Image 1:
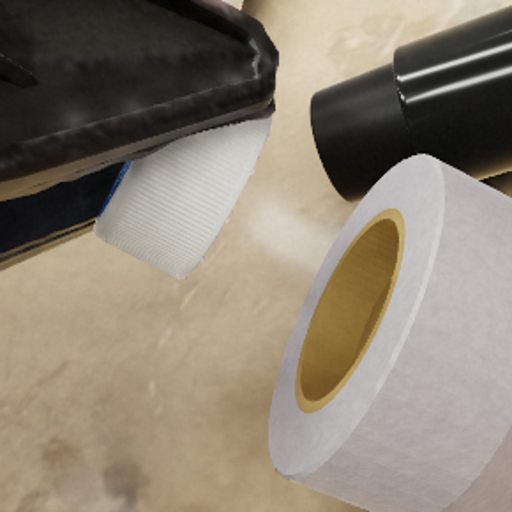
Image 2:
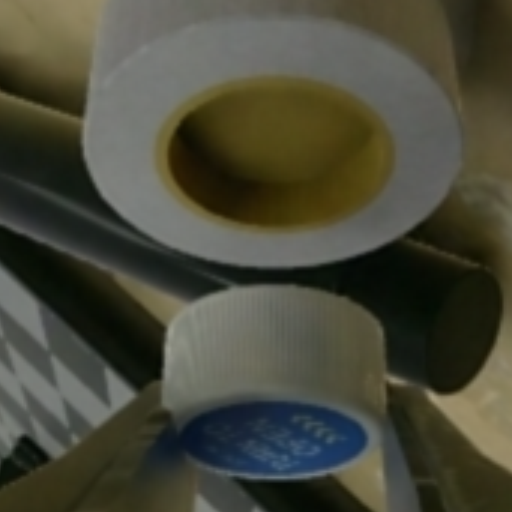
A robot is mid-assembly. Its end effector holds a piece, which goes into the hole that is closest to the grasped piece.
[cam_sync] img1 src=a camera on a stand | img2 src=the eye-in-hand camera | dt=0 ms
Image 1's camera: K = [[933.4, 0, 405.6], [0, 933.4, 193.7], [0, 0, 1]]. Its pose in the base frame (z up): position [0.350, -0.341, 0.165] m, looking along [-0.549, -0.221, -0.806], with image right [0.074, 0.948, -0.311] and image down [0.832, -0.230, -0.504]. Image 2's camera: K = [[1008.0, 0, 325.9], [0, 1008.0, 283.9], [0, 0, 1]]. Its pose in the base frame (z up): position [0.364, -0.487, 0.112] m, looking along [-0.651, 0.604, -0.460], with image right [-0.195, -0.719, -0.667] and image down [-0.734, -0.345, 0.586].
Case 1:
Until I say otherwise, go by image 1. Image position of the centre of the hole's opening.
(347, 307)
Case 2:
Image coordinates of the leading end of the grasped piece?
(227, 193)
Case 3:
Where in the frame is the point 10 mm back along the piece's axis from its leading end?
(168, 163)
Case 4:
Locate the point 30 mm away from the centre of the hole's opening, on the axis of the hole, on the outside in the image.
(173, 228)
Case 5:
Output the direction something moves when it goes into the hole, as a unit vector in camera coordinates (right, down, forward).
[0.85, 0.43, 0.30]
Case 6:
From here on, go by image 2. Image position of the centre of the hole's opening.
(275, 162)
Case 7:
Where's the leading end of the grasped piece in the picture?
(275, 339)
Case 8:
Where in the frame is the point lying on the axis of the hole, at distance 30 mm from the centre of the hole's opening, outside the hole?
(275, 340)
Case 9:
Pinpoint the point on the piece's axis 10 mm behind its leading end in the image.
(274, 404)
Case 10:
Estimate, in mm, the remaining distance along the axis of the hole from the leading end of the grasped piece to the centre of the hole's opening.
24.7 mm
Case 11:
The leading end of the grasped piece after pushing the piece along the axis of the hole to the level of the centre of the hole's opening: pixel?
(275, 201)
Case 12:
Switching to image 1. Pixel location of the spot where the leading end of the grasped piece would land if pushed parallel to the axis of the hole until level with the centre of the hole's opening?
(363, 258)
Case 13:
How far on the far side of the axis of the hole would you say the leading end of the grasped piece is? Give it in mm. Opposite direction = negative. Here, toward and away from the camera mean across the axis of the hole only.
3.5
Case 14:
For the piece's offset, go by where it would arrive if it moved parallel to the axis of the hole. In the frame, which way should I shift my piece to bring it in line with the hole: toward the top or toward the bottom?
bottom
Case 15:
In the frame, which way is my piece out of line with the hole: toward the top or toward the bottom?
top
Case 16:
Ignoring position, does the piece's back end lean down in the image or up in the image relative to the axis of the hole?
Up
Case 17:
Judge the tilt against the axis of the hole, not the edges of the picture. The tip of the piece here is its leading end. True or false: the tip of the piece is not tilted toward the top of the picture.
True
